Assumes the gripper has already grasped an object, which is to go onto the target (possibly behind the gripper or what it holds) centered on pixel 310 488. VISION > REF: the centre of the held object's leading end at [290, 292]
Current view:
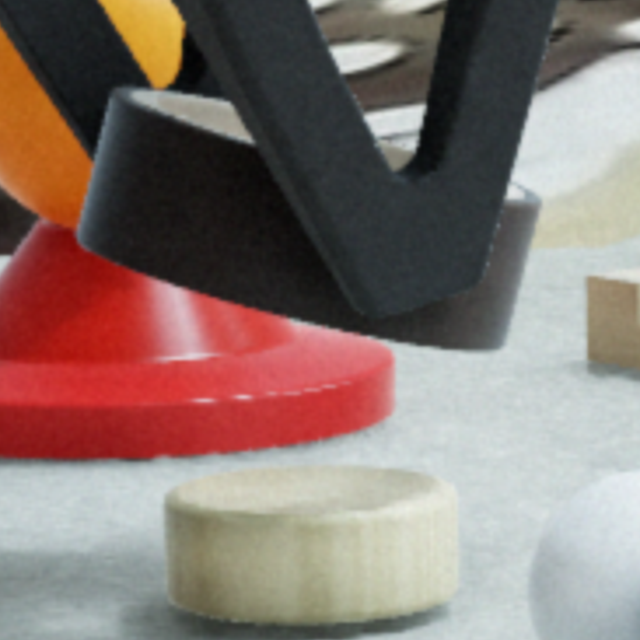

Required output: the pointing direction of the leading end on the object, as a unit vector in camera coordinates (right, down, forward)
[-0.25, 0.96, 0.13]

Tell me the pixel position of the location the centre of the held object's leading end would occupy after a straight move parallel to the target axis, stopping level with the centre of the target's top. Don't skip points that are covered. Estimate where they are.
[294, 475]

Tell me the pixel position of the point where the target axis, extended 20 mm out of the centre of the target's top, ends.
[305, 307]

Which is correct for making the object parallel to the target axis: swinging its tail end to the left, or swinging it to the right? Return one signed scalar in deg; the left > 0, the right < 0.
16

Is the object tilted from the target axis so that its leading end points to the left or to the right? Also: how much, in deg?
16° left

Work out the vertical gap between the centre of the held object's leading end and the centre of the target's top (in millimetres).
20.4

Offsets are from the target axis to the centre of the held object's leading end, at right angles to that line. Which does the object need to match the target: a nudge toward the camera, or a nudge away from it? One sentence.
It needs a nudge toward the camera.

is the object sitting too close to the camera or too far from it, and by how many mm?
too far from the camera, 8.7 mm

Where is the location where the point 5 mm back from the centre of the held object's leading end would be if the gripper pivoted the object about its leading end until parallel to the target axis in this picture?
[289, 247]

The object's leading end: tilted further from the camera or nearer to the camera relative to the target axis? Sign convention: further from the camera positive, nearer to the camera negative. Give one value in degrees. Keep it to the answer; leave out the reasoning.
-1

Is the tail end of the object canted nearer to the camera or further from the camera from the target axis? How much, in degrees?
1° further

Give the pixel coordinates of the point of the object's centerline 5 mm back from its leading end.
[301, 248]
